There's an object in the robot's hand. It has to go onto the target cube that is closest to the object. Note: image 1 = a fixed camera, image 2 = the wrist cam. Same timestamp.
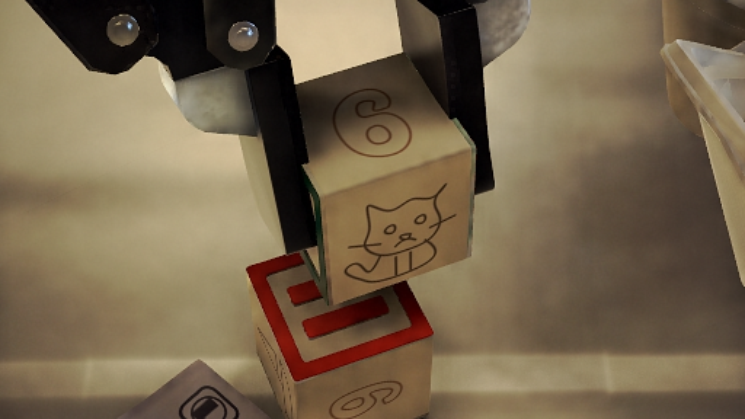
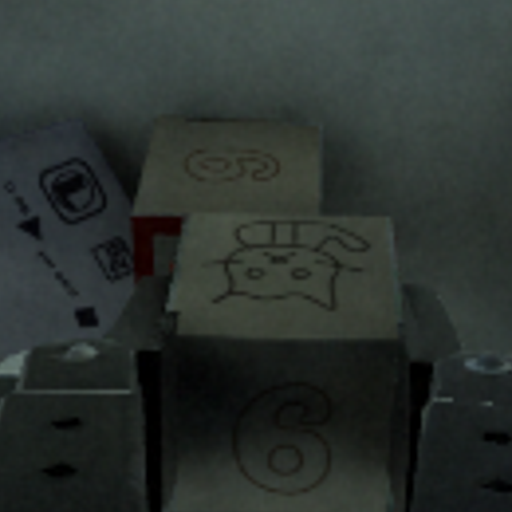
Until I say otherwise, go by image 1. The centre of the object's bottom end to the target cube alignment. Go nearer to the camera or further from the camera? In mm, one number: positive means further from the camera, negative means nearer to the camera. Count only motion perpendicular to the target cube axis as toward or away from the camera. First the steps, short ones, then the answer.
Image 1: leading end at [370, 230], target cube at [337, 299]
Image 2: leading end at [287, 298], target cube at [225, 296]
Let g be the gap along the axis, d the offset away from image 1's camera, and s the offset to the right in image 1
s ≈ 6.9 mm
In image 1 it looks 13.1 mm out along the axis: 0.58 g + 0.81 d - 0.02 s = 13.1
In image 2 it looks -0.7 mm out along the axis: 0.62 g - 0.76 d + 0.2 s = -0.7
Solving: g = 8.9 mm, d = 10.0 mm
Answer: -10.0
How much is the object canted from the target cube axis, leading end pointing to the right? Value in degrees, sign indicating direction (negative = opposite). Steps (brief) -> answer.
Leading end at [370, 230]
30 mm back along its center line: [366, 119]
If it were straight, that would be at [369, 126]
The difference has a component of 3.0 px to the left
At about 5.55 px/mm, that's 3.0 / 5.55 = 0.5 mm
Its rear end leans asin(0.5 / 30) = 1° that way, so its leading end points to the right
Answer: +1
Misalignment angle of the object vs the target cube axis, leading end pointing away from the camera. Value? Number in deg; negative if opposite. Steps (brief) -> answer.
If it were straight, the object would be seen about 39° from end-on
It's seen about 42° from end-on
Its rear end leans 42 - 39 = 3° further from the camera, so its leading end points nearer to the camera
Answer: -3
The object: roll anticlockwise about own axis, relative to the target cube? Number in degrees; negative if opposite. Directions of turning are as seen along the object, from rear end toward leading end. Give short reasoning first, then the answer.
Across its leading end, its midline runs from [300, 254] to [439, 207]
Matched to the target cube, that would run from [299, 253] to [439, 208]
So it's rolled about 1° anticlockwise
Answer: +1
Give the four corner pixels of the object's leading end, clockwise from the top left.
[273, 204], [408, 160], [471, 258], [328, 308]
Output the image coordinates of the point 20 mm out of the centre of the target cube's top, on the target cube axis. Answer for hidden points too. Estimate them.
[334, 236]
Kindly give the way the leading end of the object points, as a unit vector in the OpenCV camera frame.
[0.03, 0.68, 0.73]
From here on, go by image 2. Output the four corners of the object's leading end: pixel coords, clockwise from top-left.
[184, 211], [392, 214], [382, 379], [191, 375]
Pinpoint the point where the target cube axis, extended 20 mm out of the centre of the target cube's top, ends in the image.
[215, 381]
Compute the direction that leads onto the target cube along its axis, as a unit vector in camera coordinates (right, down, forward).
[0.02, -0.54, 0.84]
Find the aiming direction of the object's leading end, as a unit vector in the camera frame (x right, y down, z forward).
[0.02, -0.49, 0.87]
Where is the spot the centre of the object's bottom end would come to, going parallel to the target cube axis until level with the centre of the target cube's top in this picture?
[288, 263]
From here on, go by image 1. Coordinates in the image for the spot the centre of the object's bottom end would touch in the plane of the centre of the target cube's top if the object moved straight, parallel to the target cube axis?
[371, 258]
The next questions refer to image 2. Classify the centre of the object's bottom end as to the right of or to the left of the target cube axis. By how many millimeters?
right, 9.5 mm
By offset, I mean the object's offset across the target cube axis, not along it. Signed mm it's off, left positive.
-9.5 mm
